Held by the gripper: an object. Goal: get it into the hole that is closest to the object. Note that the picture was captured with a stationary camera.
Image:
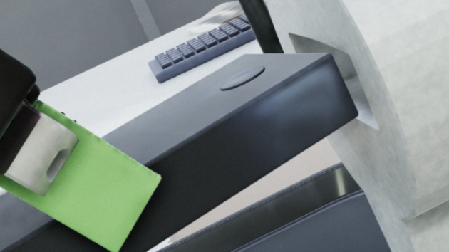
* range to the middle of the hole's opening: 28.6 cm

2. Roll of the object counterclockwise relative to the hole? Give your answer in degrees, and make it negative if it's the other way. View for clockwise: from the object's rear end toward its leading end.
1
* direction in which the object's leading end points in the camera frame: [0.81, -0.49, 0.32]

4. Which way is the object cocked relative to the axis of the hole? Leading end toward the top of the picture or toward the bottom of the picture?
up

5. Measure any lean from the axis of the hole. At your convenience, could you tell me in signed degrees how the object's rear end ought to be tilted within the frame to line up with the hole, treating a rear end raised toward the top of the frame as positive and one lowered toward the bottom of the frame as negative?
+5°
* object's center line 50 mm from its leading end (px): (165, 162)

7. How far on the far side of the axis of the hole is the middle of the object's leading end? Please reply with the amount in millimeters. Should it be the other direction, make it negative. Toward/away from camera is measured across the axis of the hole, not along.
0
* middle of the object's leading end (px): (298, 81)
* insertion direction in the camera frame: [0.89, -0.43, 0.11]
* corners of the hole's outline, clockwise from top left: (286, 30), (348, 51), (380, 131), (313, 95)

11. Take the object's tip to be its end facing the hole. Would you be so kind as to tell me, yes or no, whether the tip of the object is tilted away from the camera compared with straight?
Yes

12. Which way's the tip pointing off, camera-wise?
Away from the camera.
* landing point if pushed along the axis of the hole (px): (325, 68)
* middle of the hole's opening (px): (329, 76)
